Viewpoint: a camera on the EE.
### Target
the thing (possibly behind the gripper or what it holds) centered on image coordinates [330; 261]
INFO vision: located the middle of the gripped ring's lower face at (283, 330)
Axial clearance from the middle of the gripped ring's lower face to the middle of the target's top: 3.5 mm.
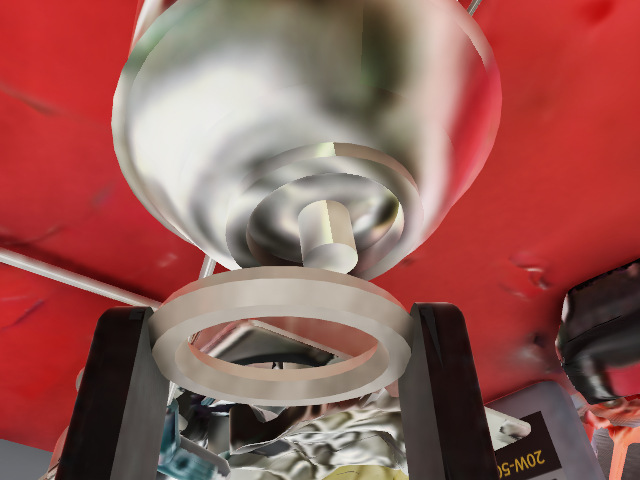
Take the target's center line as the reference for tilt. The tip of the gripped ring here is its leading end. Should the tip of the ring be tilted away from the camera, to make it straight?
Yes
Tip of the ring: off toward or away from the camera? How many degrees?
Toward, 7°
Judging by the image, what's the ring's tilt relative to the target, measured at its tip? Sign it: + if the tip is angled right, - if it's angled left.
6°
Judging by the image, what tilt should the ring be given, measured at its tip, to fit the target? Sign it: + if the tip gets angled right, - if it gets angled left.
-6°
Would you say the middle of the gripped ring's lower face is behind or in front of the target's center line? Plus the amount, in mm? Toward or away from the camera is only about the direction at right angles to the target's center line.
behind, 11 mm
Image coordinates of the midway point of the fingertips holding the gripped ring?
(284, 333)
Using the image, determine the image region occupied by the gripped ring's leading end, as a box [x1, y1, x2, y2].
[151, 262, 413, 377]
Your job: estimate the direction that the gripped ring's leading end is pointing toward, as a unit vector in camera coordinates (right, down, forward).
[-0.02, -0.83, 0.56]
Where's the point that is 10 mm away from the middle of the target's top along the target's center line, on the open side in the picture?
(339, 318)
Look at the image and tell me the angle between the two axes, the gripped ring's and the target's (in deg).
9°
